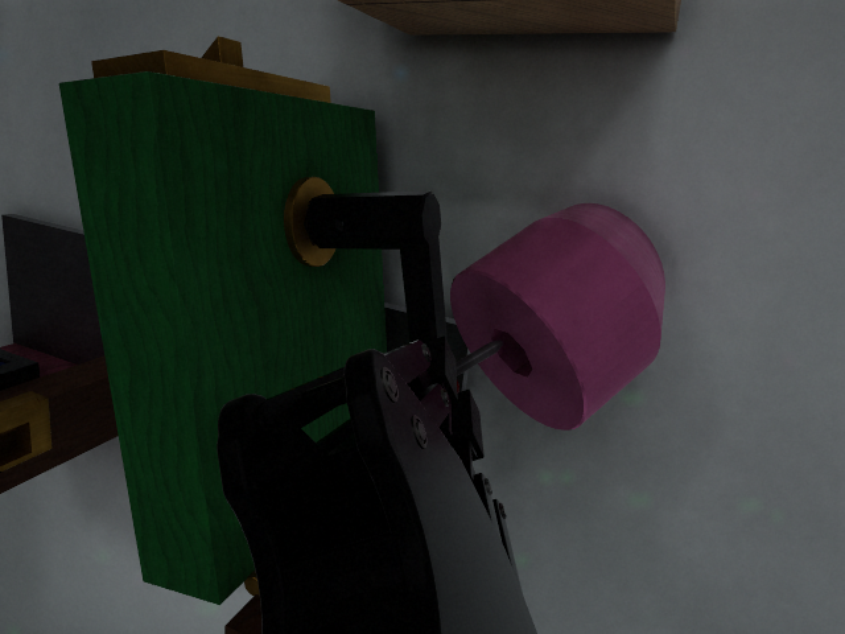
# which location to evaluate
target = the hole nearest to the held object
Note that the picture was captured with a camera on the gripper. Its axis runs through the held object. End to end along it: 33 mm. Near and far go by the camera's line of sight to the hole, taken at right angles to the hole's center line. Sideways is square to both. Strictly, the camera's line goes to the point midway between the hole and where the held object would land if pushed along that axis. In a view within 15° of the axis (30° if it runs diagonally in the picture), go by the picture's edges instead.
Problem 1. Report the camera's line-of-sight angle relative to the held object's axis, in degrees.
74 degrees
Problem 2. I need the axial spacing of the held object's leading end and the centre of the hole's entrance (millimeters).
3 mm
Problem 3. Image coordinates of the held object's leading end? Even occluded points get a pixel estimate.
(502, 341)
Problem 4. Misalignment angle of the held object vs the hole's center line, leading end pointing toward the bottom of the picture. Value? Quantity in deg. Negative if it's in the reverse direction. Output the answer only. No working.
6
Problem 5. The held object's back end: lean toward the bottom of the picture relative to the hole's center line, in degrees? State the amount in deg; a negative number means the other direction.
-6
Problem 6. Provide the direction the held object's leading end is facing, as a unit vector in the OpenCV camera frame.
[0.85, -0.49, 0.19]
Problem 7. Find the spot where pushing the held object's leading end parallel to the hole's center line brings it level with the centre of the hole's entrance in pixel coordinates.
(511, 335)
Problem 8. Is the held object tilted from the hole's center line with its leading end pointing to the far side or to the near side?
Near side
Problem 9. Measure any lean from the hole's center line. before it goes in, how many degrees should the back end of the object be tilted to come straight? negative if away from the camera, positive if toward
+8°
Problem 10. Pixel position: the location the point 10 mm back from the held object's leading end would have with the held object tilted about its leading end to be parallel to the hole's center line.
(475, 362)
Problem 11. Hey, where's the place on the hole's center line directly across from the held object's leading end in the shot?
(502, 359)
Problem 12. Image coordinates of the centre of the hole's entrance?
(511, 353)
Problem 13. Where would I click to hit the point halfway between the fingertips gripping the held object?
(430, 381)
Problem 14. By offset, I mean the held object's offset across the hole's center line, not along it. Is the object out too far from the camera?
No
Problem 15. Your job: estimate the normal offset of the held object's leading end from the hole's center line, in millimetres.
9 mm
